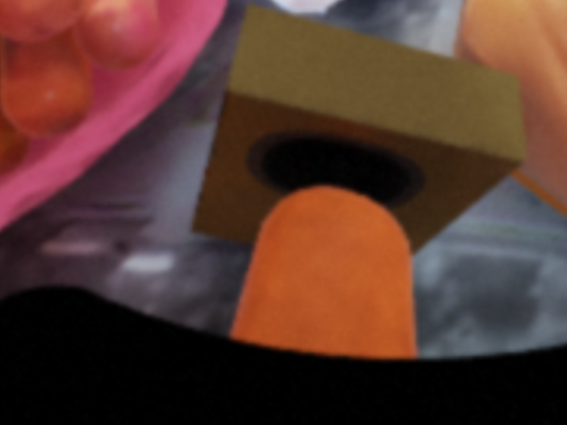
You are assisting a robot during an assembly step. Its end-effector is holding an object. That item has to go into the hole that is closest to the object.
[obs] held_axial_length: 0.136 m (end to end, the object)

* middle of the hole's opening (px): (334, 174)
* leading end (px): (335, 195)
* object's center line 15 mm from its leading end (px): (328, 281)
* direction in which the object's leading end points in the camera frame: [0.09, -0.78, 0.62]
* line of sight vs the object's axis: 63°
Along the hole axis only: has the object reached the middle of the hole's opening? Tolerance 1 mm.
no
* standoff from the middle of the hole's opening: 8 mm
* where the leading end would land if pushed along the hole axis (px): (339, 156)
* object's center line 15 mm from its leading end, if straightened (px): (327, 282)
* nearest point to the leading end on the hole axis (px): (330, 211)
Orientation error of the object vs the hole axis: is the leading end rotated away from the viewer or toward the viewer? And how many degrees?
1° away
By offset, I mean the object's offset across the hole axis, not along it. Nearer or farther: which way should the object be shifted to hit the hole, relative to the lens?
Farther
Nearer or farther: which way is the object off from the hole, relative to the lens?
Nearer
